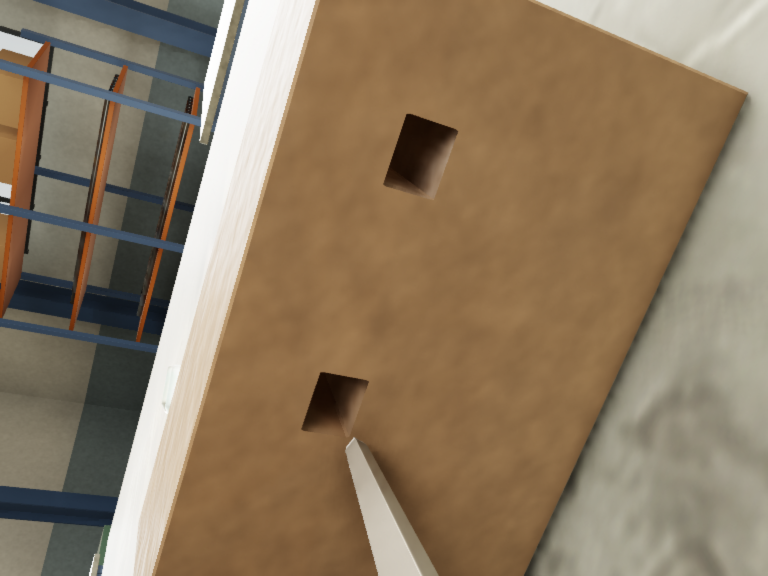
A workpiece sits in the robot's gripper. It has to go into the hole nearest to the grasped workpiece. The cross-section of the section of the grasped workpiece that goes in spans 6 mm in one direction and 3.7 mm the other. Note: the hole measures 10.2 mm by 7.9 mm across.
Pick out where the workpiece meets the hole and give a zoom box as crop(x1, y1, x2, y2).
crop(240, 266, 550, 576)
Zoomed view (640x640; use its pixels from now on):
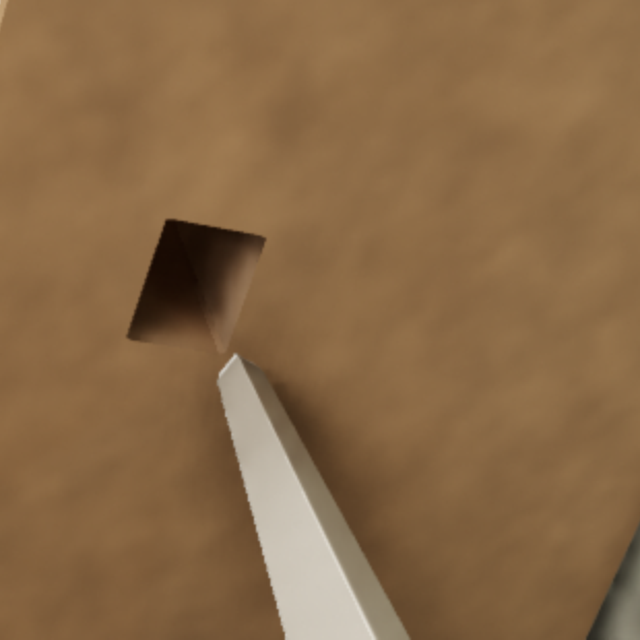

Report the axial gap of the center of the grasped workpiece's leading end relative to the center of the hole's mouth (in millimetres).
0.6 mm

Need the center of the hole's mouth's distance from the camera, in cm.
10.6 cm

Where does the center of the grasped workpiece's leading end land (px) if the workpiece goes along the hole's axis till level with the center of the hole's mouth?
(235, 364)

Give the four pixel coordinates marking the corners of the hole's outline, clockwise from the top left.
(166, 217), (267, 236), (224, 354), (125, 339)

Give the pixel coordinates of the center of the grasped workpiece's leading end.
(237, 369)

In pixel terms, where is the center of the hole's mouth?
(196, 288)

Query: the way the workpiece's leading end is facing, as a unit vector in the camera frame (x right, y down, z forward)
[-0.26, -0.34, 0.90]

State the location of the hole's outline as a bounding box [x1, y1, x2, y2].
[125, 217, 267, 354]

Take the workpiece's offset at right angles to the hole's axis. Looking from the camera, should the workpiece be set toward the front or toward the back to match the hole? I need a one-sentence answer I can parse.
It should be set toward the front.

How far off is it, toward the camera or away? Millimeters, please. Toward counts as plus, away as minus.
-7.7 mm

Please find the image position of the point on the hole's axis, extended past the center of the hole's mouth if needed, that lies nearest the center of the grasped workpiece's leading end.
(197, 292)

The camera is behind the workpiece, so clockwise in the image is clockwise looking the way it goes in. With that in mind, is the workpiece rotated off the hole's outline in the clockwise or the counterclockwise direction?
It's rotated off in the clockwise direction.

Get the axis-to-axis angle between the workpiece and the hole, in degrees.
1°
